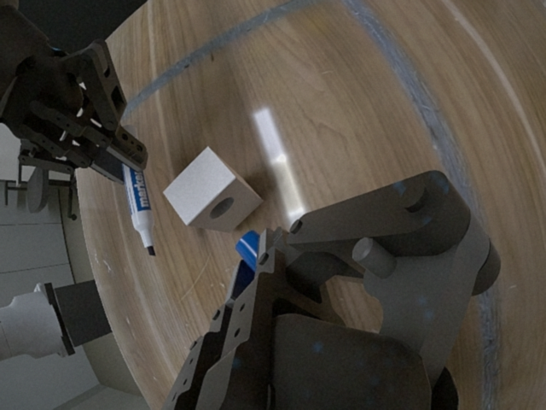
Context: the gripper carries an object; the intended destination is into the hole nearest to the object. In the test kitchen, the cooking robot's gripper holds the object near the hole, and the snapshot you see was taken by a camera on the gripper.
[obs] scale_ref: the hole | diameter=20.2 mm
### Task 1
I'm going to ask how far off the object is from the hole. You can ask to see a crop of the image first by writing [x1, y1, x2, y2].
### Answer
[160, 150, 270, 260]
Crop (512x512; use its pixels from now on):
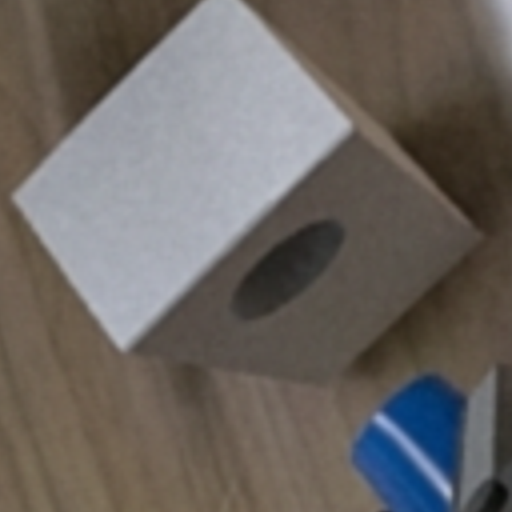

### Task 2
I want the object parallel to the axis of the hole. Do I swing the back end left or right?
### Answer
Left

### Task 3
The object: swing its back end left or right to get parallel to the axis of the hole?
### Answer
Left

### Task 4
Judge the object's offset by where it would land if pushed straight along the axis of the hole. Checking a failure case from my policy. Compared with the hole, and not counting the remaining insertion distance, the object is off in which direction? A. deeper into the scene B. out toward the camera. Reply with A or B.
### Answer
B

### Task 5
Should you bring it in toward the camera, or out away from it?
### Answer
Out away from it

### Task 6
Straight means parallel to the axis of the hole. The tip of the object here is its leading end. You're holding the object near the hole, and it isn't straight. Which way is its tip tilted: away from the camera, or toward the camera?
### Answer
away

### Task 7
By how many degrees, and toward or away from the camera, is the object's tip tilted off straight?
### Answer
6 degrees, away from the camera.
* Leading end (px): (397, 418)
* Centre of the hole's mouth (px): (288, 271)
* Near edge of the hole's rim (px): (271, 249)
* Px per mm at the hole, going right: 7.2
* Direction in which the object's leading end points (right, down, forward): [-0.71, -0.63, 0.32]
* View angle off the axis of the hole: 69°
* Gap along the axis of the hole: 29 mm
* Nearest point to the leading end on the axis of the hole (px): (420, 427)
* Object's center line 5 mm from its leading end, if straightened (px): (424, 450)
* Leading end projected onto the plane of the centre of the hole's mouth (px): (255, 249)
